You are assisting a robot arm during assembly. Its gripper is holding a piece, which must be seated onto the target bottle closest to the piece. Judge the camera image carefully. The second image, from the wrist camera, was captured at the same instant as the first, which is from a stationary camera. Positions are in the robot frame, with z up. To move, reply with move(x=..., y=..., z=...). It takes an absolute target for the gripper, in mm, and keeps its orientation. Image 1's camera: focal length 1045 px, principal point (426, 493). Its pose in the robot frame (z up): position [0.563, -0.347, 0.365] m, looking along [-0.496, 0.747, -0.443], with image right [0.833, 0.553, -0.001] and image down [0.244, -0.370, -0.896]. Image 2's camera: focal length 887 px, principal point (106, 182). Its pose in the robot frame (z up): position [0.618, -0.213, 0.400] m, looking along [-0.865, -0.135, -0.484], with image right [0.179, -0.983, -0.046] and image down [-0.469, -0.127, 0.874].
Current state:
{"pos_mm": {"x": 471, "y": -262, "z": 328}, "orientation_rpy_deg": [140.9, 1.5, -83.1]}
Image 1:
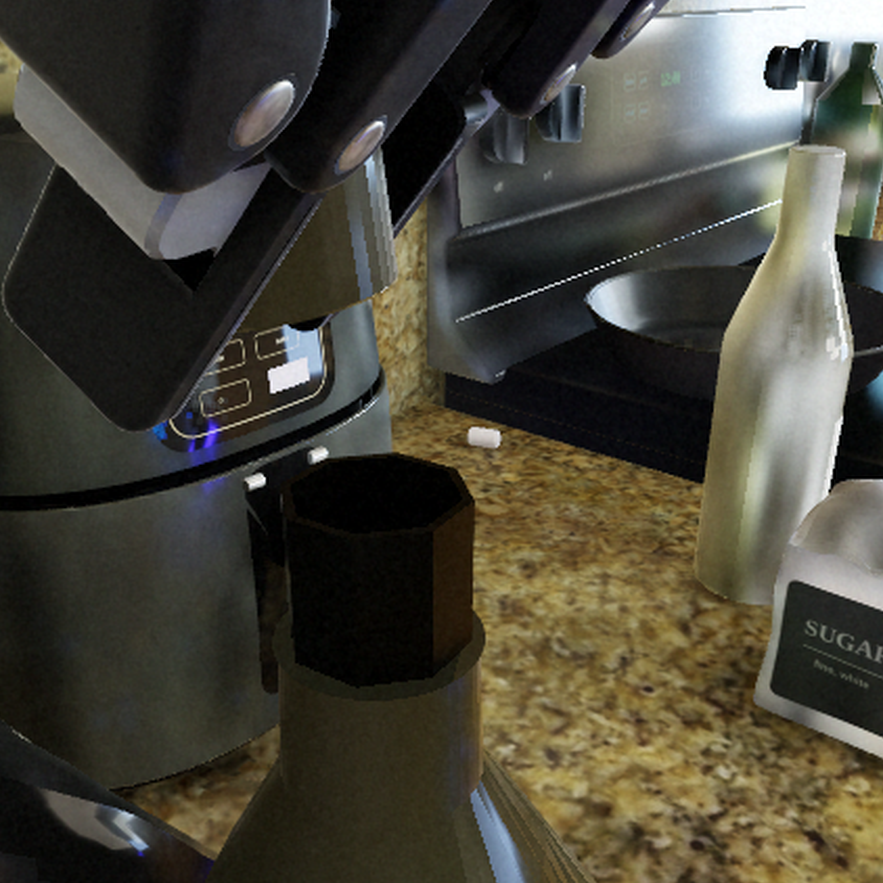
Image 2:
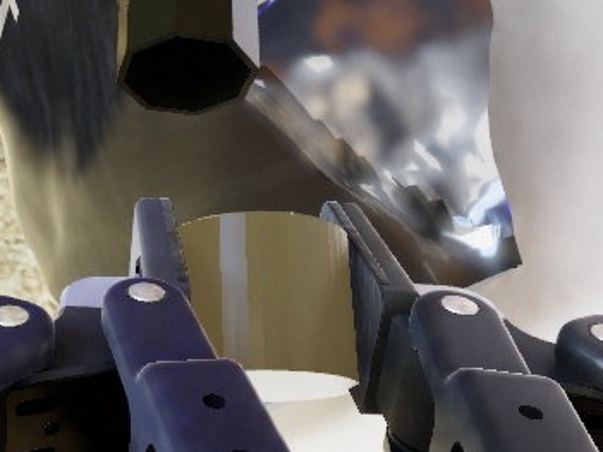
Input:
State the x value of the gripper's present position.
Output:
471 mm

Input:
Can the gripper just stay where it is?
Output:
move(x=471, y=-262, z=328)
